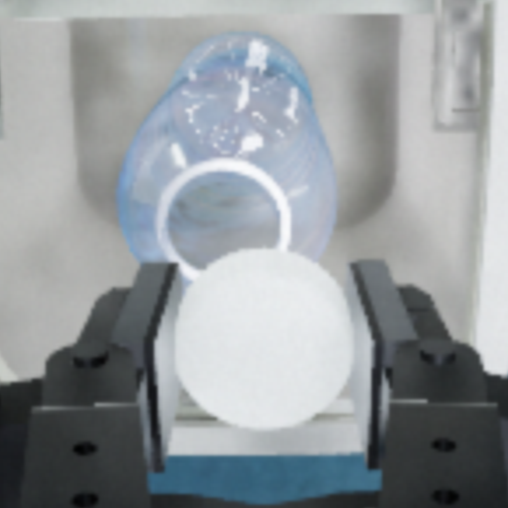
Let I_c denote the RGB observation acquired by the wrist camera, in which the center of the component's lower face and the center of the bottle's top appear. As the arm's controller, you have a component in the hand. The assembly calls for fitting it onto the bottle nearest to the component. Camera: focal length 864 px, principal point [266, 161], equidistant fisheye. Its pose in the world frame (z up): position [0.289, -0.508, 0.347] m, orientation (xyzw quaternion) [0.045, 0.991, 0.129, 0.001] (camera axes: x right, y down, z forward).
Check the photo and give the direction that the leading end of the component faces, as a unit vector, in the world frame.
[0.00, -0.01, -1.00]
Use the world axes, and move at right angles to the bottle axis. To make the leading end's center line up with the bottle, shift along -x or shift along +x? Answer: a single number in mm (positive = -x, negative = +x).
-8.1
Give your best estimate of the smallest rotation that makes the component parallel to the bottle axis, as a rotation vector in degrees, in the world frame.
[0, 0, 0]
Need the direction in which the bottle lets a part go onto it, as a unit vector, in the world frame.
[0.00, 0.00, -1.00]
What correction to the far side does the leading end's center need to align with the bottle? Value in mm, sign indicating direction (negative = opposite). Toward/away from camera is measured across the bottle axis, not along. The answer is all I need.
-5.7
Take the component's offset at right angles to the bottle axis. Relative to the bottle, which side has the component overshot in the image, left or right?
Right
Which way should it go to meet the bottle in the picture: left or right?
Left
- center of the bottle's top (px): [223, 225]
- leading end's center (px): [264, 328]
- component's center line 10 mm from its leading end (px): [264, 354]
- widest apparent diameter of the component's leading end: 174 px
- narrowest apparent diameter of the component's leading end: 154 px
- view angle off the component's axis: 26°
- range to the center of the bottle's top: 19.1 cm
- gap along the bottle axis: 39.0 mm
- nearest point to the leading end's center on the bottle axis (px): [215, 297]
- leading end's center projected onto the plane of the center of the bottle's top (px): [262, 251]
